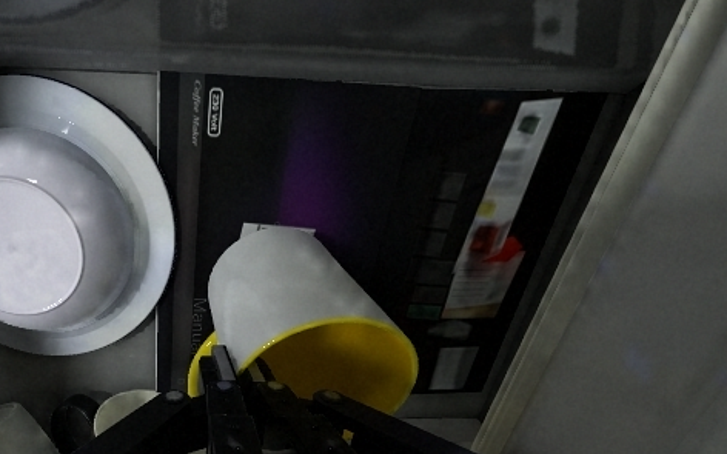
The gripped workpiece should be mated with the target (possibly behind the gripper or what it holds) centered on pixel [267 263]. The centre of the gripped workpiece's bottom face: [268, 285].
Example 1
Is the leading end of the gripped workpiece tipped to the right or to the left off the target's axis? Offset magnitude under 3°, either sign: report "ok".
ok
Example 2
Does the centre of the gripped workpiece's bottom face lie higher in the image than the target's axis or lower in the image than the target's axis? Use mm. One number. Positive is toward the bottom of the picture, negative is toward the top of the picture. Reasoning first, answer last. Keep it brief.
Leading end at [268, 285], target at [267, 263]
Gap along the axis ≈ 16.5 mm
Pushed straight on, it lands at [261, 278]
Its miss has a component of 14.9 px toward the bottom of the picture
Scale that way ≈ 1.43 px/mm
Offset = 14.9 / 1.43 = 10.4 mm
Answer: 10.4
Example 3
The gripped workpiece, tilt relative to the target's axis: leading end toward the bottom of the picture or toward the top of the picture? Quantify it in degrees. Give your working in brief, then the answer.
Leading end at [268, 285]
50 mm back along its center line: [290, 331]
If it were straight, that would be at [296, 314]
The difference has a component of 18.5 px toward the bottom of the picture
At about 1.74 px/mm, that's 18.5 / 1.74 = 10.6 mm
Its tail end leans asin(10.6 / 50) = 12° that way, so its leading end points toward the top of the picture
Answer: 12° up
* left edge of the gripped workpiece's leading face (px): [208, 286]
